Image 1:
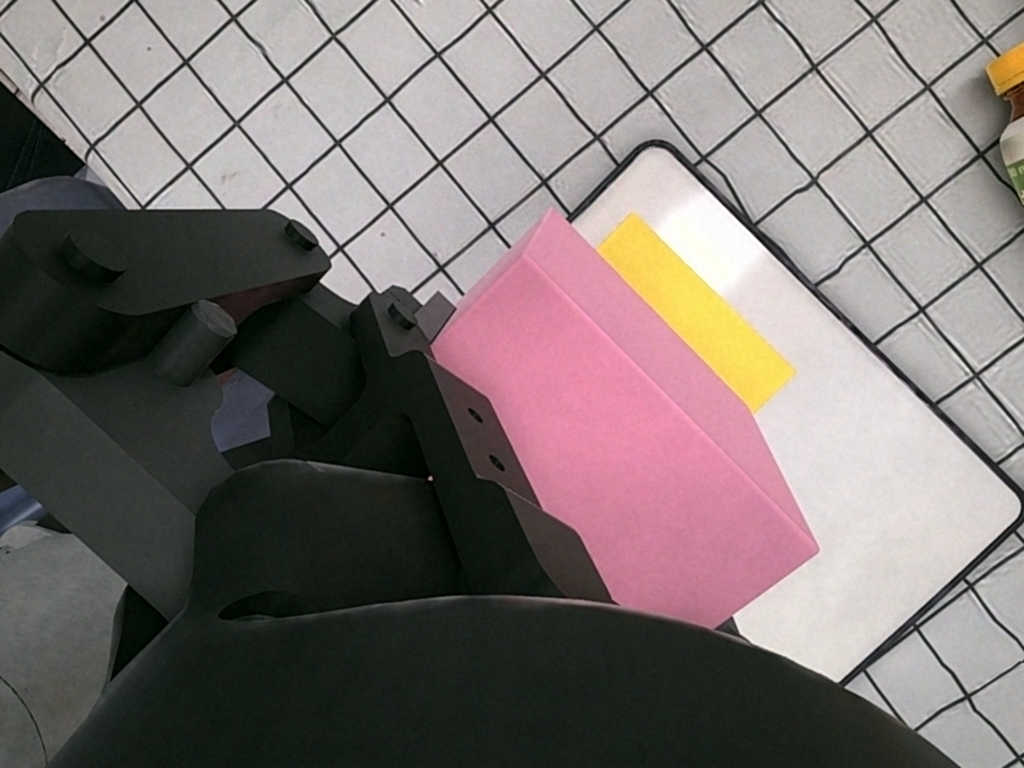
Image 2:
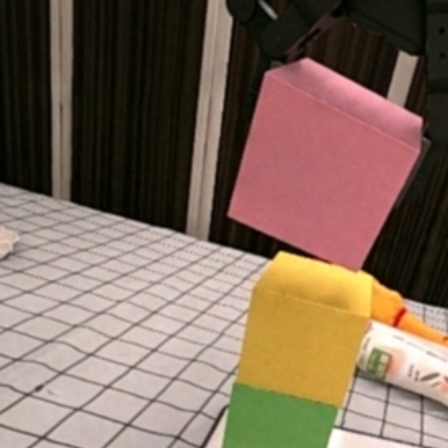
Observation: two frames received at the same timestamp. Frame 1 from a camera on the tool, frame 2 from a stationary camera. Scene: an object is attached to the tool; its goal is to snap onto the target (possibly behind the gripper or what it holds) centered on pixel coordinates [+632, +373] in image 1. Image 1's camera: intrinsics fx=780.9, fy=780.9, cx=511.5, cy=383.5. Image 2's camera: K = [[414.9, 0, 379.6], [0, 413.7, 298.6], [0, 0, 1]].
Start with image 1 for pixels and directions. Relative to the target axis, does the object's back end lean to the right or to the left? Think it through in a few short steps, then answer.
Leading end at (551, 402)
30 mm back along its center line: (542, 449)
If it were straight, that would be at (547, 414)
The difference has a component of 5.2 px to the left
At about 4.58 px/mm, that's 5.2 / 4.58 = 1.1 mm
Its back end leans asin(1.1 / 30) = 2° that way, so its leading end points to the right
=> left
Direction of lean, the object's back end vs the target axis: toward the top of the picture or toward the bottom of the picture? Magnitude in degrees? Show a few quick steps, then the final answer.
Leading end at (551, 402)
30 mm back along its center line: (542, 449)
If it were straight, that would be at (547, 414)
The difference has a component of 36.2 px toward the bottom of the picture
At about 4.56 px/mm, that's 36.2 / 4.56 = 7.9 mm
Its back end leans asin(7.9 / 30) = 15° that way, so its leading end points toward the top of the picture
=> 15 deg down
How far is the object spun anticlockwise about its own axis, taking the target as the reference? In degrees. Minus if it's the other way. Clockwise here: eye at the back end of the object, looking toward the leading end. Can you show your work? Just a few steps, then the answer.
Across its leading end, its midline runs from (452, 306) to (644, 493)
Matched to the target, that would run from (450, 308) to (646, 491)
So it's rolled about 1° clockwise
=> -1
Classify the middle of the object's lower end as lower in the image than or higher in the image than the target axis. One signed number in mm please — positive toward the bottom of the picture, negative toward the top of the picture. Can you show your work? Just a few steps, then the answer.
Leading end at (551, 402), target at (632, 373)
Gap along the axis ≈ 43.7 mm
Pushed straight on, it lands at (554, 390)
Its miss has a component of 17.8 px toward the bottom of the picture
Scale that way ≈ 3.22 px/mm
Offset = 17.8 / 3.22 = 5.5 mm
=> 5.5
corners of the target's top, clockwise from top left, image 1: (633, 208), (800, 372), (632, 534), (470, 374)
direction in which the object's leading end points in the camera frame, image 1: [0.11, -0.32, 0.94]
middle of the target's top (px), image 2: (320, 280)
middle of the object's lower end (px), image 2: (310, 218)
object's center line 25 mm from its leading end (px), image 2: (325, 180)
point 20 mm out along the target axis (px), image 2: (327, 252)
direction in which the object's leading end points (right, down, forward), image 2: [-0.42, 0.72, 0.55]
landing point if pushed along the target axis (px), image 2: (294, 286)
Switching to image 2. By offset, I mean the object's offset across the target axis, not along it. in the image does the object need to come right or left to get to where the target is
right
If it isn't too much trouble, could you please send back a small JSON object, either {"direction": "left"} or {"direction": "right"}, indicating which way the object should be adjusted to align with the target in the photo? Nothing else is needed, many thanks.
{"direction": "right"}
